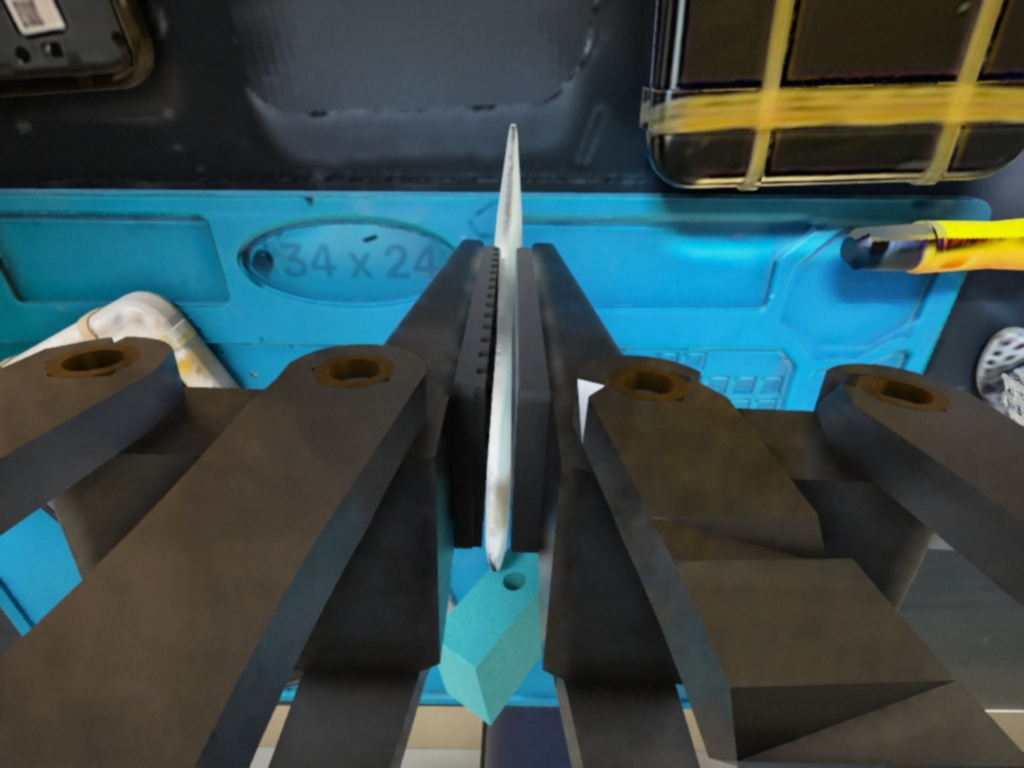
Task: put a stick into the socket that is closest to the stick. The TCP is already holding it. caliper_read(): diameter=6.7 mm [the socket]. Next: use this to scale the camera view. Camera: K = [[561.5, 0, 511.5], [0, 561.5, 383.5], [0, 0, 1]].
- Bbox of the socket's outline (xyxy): [502, 571, 525, 590]
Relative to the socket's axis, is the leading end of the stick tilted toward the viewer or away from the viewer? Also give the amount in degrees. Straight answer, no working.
Away, 4°
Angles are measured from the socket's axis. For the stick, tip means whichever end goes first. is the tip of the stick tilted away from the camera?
yes
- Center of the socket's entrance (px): (514, 581)
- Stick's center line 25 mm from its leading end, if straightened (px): (482, 507)
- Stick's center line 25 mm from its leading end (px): (497, 510)
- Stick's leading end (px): (494, 569)
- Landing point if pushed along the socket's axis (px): (496, 576)
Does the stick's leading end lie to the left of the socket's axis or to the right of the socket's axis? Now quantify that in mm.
Left, 5 mm
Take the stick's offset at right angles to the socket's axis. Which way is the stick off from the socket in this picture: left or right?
left
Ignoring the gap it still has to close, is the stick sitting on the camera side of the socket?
No
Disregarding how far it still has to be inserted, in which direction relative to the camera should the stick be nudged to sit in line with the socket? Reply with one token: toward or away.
toward
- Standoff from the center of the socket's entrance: 3 mm
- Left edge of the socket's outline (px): (502, 583)
